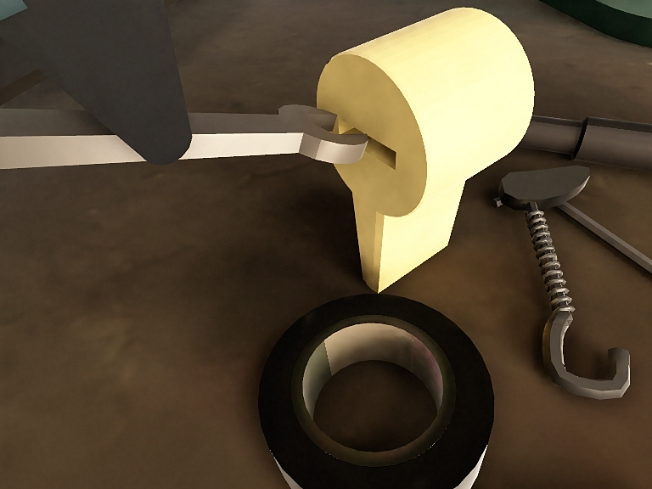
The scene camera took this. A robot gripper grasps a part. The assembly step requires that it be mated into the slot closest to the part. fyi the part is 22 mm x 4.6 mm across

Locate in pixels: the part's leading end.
(349, 132)

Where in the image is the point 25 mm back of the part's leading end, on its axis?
(267, 133)

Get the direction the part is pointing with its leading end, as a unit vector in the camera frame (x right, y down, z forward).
[0.72, -0.20, 0.66]

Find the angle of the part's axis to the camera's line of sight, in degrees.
43.1

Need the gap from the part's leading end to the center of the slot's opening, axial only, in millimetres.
3.0

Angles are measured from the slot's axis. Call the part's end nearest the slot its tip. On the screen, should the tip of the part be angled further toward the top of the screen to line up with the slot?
Yes

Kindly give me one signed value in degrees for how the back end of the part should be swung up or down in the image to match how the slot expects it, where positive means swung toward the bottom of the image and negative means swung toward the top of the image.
+16.0°

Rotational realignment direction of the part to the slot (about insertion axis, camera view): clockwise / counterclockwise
counterclockwise

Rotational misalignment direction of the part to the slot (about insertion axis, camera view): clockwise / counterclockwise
clockwise

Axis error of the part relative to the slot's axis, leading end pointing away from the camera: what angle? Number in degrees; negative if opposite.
19.2

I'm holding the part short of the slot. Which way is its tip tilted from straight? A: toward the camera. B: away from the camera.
B
